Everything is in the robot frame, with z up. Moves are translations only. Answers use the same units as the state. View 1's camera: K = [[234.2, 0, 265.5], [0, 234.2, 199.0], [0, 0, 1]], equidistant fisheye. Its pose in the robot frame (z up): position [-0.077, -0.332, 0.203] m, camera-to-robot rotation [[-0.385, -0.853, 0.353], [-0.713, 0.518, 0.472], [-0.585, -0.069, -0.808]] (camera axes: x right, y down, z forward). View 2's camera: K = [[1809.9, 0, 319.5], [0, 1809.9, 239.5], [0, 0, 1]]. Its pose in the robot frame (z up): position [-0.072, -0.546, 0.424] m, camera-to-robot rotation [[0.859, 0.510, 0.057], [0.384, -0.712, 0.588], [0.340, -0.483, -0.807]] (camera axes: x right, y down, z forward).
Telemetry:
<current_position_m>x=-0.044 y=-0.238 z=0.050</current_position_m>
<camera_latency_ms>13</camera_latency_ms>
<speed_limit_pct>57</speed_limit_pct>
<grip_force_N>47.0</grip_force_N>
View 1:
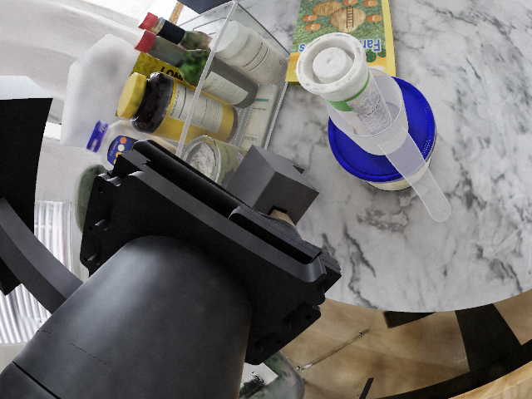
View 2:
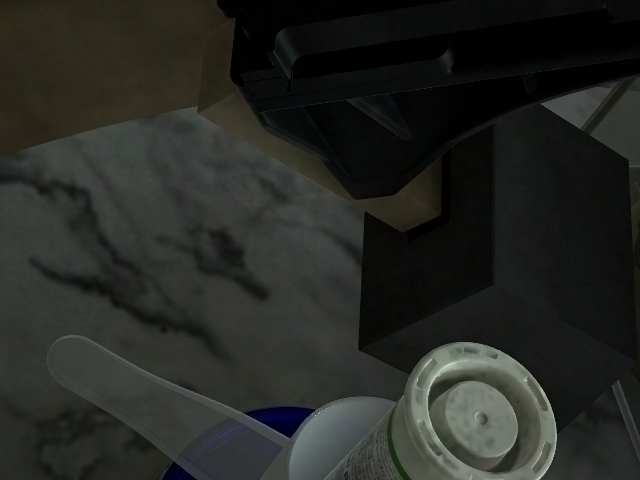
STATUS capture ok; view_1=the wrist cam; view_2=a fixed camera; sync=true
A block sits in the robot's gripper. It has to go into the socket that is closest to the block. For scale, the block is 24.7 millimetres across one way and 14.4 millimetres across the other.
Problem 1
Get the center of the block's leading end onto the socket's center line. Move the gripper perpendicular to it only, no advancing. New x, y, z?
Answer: x=-0.043 y=-0.239 z=0.051
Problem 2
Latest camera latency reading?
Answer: 13 ms
